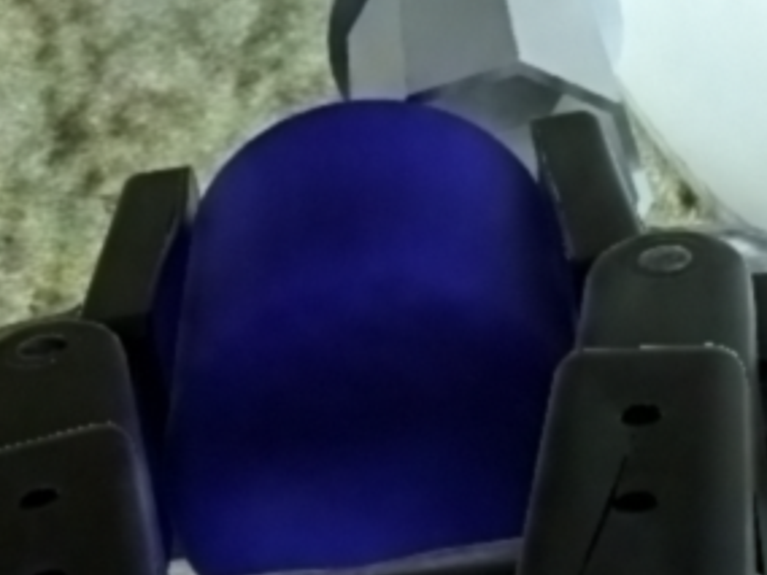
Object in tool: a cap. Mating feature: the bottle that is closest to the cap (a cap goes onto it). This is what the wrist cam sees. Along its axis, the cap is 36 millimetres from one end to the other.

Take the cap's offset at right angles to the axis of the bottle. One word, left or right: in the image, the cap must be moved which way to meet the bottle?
right
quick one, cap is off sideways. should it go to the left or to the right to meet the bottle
to the right
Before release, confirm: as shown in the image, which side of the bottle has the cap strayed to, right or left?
Left
